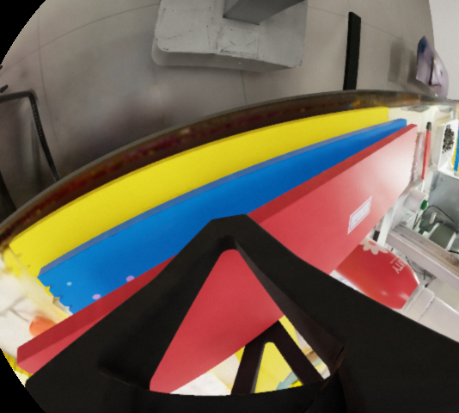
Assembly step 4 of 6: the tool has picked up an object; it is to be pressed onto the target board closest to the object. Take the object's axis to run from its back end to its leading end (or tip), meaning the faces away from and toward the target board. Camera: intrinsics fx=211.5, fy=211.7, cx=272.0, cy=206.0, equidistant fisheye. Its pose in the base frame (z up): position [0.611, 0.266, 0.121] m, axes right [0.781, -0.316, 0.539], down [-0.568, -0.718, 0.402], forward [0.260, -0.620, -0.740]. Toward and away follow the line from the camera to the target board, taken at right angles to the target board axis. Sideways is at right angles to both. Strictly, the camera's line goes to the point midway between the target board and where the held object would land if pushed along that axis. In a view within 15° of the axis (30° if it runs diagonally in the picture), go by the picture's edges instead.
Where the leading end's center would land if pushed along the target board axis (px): (299, 206)
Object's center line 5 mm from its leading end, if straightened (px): (333, 229)

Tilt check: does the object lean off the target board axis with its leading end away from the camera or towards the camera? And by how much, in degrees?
Towards, 6 deg

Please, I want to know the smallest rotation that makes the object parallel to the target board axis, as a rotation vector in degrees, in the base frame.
[-3, -8, 0]
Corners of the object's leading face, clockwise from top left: (16, 348), (411, 123), (403, 181), (122, 402)

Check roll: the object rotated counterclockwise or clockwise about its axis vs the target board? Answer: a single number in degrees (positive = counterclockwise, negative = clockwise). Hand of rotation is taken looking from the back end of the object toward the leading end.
-1
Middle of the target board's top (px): (294, 209)
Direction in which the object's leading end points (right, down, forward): [-0.65, -0.36, 0.67]
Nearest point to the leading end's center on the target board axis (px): (322, 228)
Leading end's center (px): (327, 225)
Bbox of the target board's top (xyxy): [36, 118, 407, 343]
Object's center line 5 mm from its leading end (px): (334, 228)

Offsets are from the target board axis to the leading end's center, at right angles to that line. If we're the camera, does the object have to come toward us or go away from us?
toward us
